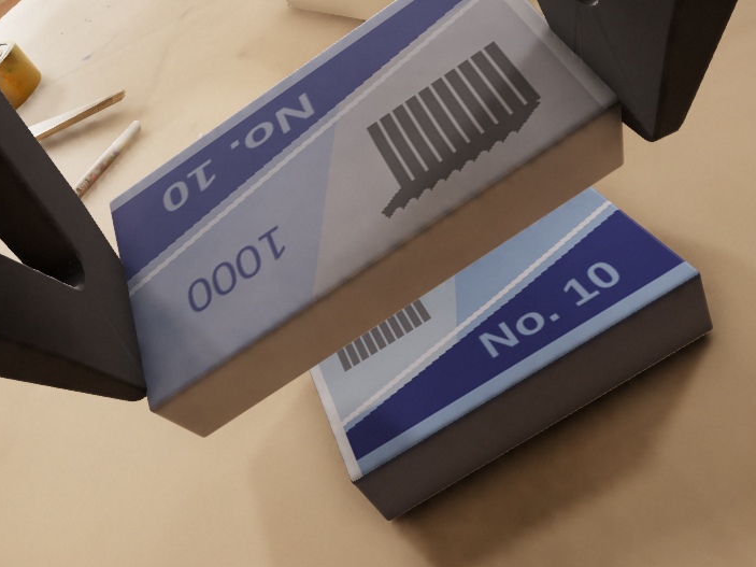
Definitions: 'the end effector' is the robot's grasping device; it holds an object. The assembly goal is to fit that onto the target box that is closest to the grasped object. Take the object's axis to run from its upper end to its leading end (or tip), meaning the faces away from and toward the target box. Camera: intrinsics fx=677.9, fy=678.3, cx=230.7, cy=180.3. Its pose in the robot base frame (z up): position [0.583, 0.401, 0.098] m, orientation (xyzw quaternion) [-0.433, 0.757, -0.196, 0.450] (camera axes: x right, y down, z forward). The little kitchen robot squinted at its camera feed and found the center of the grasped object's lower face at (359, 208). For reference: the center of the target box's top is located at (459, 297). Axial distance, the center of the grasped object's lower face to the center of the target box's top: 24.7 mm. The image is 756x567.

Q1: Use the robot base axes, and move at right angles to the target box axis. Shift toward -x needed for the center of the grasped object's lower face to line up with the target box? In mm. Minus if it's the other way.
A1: 1

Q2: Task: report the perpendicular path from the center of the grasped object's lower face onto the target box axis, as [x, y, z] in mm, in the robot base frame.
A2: [-0.8, -5.8, 0.0]

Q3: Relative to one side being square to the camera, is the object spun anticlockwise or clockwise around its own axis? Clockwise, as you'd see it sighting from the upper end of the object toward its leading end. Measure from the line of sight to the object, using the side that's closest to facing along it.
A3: anticlockwise

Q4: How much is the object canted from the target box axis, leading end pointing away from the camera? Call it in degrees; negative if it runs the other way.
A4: 15.9

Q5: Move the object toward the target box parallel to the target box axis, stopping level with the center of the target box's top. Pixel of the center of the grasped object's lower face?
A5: (424, 313)

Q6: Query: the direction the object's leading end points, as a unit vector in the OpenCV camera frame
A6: [0.45, 0.52, 0.73]

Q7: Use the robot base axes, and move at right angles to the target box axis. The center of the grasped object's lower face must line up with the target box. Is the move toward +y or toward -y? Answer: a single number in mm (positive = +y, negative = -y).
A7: -6

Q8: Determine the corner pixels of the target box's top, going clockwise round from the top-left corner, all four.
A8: (279, 317), (545, 149), (712, 268), (352, 484)

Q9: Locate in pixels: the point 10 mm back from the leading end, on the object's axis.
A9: (334, 169)

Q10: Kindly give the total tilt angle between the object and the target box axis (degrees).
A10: 15.9°
